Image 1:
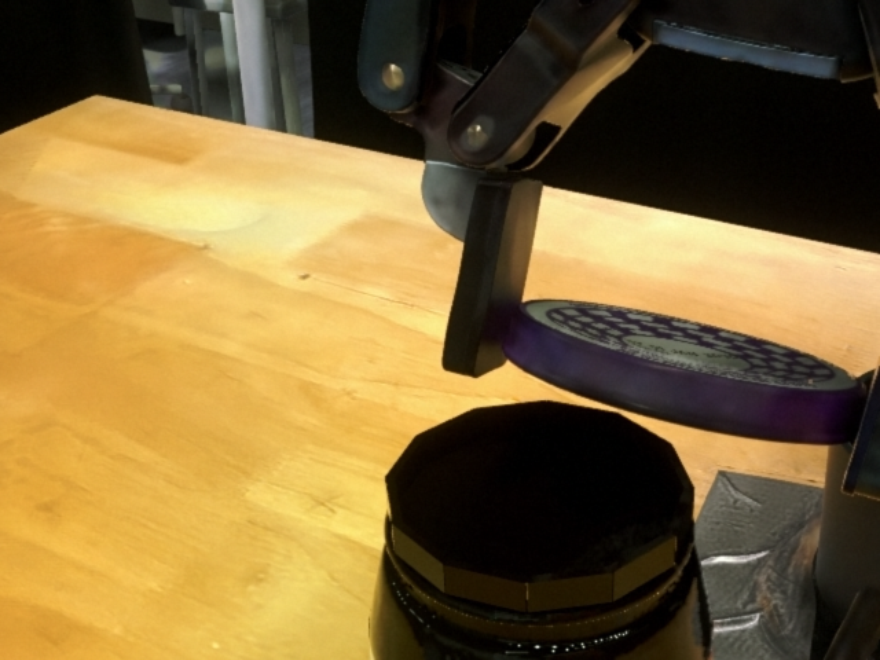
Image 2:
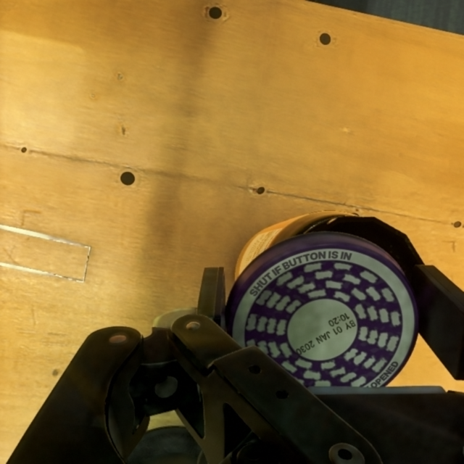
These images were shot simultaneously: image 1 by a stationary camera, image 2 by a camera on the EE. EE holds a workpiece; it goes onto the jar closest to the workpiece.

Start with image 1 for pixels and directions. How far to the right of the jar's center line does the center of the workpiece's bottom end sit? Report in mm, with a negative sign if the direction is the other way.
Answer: 26.2
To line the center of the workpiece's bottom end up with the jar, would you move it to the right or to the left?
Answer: Left
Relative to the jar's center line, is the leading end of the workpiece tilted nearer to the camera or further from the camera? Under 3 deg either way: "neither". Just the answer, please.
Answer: Nearer
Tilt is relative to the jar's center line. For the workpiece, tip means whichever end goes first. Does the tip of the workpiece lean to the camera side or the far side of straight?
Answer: It leans to the camera side, by 21°.
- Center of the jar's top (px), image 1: [537, 482]
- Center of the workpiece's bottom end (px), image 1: [677, 388]
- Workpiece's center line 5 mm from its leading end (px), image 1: [683, 362]
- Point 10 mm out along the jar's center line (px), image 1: [537, 440]
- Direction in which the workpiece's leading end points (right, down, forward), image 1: [-0.20, 0.96, 0.17]
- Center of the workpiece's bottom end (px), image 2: [318, 319]
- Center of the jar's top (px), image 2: [359, 288]
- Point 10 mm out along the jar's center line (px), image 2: [369, 289]
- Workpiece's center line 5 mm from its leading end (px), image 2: [321, 327]
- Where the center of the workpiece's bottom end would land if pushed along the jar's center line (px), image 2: [302, 313]
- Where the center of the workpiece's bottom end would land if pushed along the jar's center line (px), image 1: [672, 480]
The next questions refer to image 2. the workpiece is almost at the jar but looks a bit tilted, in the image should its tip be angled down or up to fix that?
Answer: its tip should be angled down.
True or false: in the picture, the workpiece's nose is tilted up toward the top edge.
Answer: True
